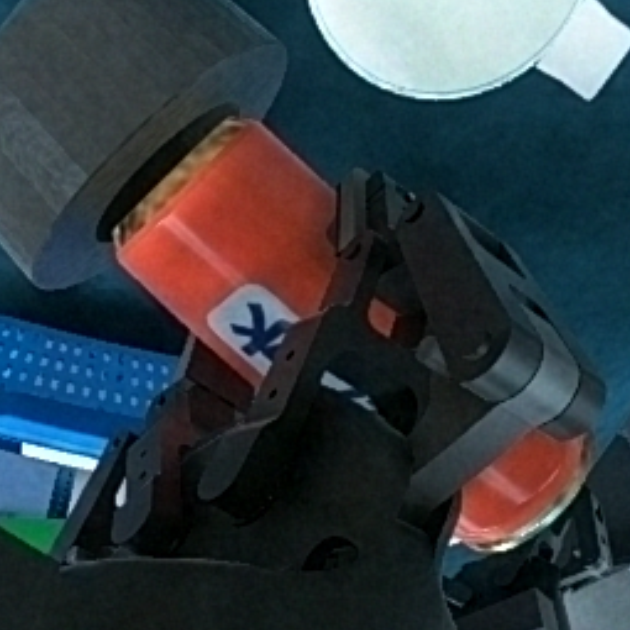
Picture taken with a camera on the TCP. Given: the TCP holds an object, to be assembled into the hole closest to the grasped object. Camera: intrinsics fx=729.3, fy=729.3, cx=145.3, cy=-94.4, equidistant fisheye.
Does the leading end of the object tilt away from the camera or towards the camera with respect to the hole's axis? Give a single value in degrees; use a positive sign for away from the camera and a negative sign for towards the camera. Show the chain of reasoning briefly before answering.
If it were straight, the object would be seen about 75° from end-on
It's seen about 88° from end-on
Its back end leans 88 - 75 = 13° away from the camera, so its leading end points towards the camera
So: -13

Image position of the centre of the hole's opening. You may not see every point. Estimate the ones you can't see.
[170, 175]

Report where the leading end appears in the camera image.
[171, 174]

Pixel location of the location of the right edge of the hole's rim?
[239, 106]

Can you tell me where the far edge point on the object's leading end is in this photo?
[172, 176]

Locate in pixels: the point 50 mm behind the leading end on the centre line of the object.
[301, 296]

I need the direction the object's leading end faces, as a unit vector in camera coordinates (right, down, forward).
[-0.70, -0.64, 0.30]

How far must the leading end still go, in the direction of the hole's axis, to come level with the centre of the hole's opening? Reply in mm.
5.1 mm

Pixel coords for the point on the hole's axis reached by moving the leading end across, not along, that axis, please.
[182, 187]

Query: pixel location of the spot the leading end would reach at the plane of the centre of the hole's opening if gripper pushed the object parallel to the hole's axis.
[158, 162]
